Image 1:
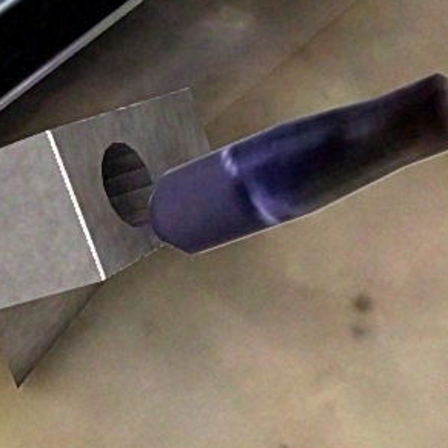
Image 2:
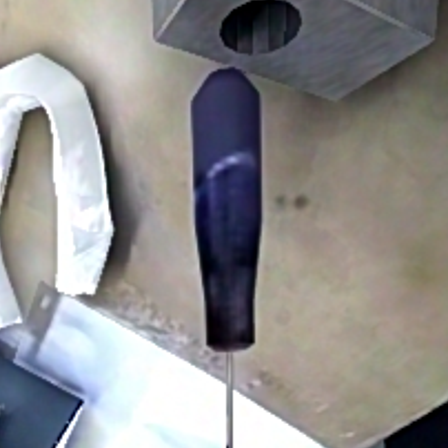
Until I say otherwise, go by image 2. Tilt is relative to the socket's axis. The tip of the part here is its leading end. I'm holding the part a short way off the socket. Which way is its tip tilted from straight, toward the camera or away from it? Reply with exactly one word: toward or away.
away
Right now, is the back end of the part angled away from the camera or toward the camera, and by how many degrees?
Toward the camera, 4 degrees
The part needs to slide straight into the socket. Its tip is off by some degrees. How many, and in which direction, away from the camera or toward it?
4 degrees, away from the camera.
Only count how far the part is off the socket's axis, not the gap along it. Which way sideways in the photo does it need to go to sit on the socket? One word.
right
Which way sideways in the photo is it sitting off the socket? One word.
left
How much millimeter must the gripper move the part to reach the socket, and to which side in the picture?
7.3 mm to the right
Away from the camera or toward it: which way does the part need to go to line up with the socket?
toward
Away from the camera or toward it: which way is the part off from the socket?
away
